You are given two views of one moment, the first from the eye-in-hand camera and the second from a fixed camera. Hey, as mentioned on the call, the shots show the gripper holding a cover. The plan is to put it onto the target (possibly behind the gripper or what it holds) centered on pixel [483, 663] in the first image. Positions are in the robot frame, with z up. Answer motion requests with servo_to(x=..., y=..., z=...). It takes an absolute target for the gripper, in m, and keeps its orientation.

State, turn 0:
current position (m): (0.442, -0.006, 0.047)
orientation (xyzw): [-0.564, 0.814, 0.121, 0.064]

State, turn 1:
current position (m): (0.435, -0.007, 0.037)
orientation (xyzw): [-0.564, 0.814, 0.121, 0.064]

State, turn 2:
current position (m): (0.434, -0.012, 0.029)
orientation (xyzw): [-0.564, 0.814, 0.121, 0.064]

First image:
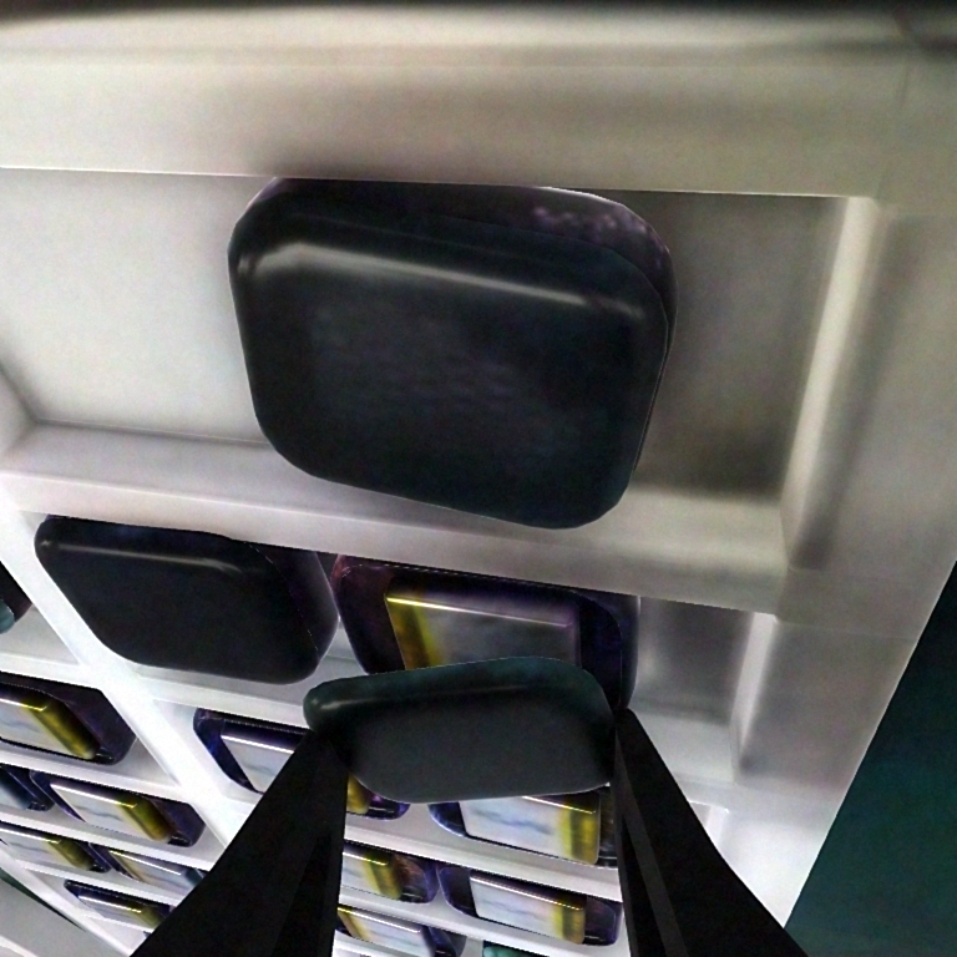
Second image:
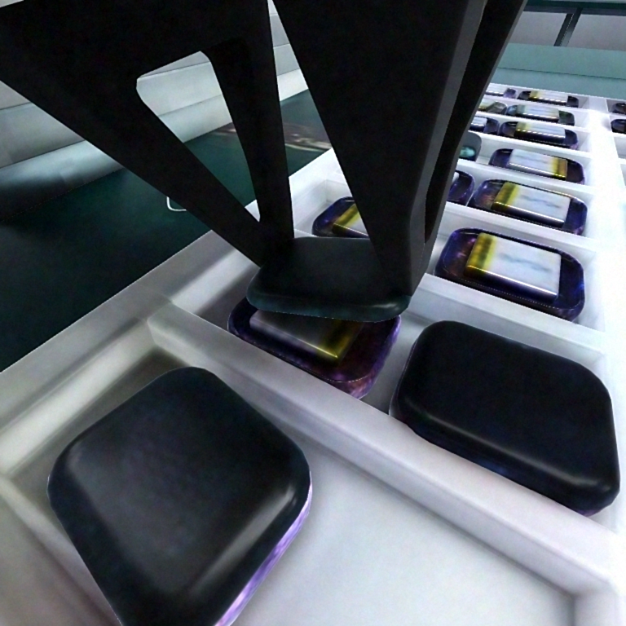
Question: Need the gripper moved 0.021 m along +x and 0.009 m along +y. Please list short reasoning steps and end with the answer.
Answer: Now at (0.434, -0.012, 0.029)
Move by (0.021, 0.009, 0.000)
x: 0.434 + 0.021 = 0.455
y: -0.012 + 0.009 = -0.003
z: 0.029 + 0.000 = 0.029
=> servo_to(x=0.455, y=-0.003, z=0.029)
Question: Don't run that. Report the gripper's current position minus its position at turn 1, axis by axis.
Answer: (-0.001, -0.005, -0.008)
